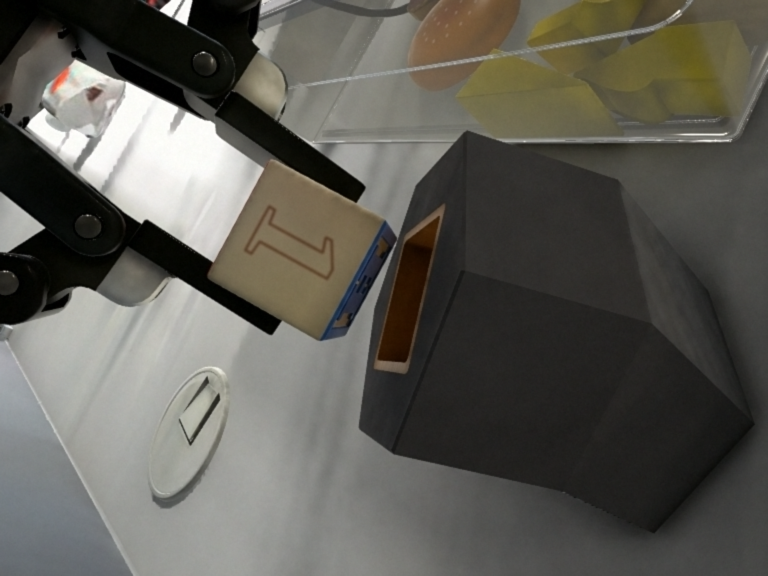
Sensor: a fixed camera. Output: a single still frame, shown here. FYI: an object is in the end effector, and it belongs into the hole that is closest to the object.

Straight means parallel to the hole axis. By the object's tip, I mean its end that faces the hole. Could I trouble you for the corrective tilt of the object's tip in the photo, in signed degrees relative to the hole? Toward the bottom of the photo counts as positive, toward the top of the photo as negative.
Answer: -13°
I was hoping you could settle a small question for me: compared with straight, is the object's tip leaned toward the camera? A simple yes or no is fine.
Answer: Yes
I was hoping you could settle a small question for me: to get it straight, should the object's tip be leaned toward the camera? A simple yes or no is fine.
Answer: No
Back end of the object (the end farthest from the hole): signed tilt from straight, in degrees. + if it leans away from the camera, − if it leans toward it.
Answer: 17°
